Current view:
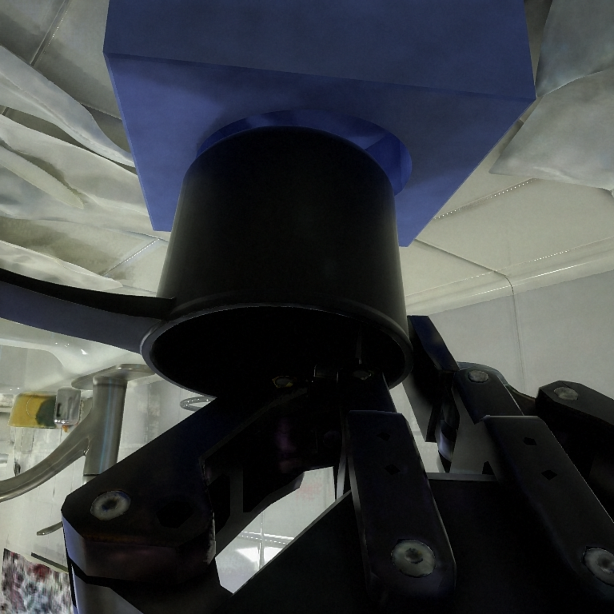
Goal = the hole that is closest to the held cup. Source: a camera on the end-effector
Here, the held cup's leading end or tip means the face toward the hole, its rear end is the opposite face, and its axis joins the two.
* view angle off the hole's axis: 60 deg
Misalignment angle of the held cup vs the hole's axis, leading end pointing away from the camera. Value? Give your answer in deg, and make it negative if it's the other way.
+13
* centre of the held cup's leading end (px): [287, 197]
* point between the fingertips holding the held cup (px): [391, 343]
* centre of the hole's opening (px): [303, 176]
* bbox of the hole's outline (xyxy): [195, 109, 411, 221]
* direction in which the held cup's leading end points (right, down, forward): [0.01, -0.88, 0.48]
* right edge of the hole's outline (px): [410, 178]
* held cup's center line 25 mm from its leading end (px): [285, 259]
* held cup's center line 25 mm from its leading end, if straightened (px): [286, 267]
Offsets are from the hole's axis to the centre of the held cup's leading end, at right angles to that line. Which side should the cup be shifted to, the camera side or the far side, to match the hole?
The far side, 1.0 mm.
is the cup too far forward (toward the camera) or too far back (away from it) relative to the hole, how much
too far forward, 1.0 mm
